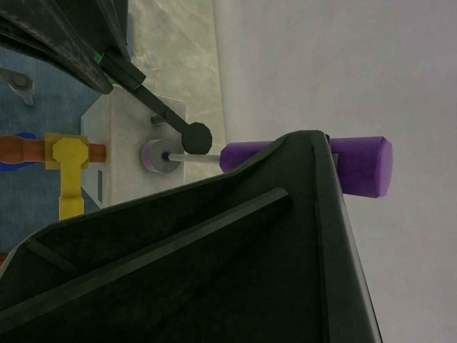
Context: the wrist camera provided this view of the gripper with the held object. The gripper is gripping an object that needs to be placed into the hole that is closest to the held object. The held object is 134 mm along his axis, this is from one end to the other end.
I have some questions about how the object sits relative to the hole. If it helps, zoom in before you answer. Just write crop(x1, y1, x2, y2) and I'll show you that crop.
crop(100, 110, 200, 210)
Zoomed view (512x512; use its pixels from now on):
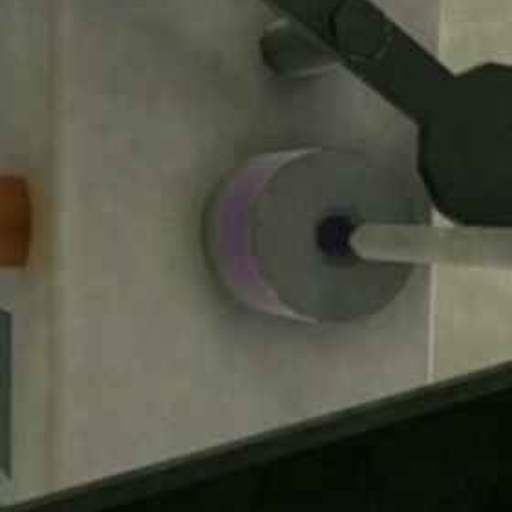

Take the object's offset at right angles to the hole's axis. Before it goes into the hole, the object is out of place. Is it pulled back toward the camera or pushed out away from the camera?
Pulled back

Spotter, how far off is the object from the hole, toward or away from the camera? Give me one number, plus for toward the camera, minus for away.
+2.2 mm
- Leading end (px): (357, 240)
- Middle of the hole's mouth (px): (340, 236)
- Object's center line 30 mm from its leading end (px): (462, 246)
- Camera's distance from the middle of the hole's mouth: 17.4 cm
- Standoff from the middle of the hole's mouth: 10.8 mm
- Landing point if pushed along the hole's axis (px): (327, 239)
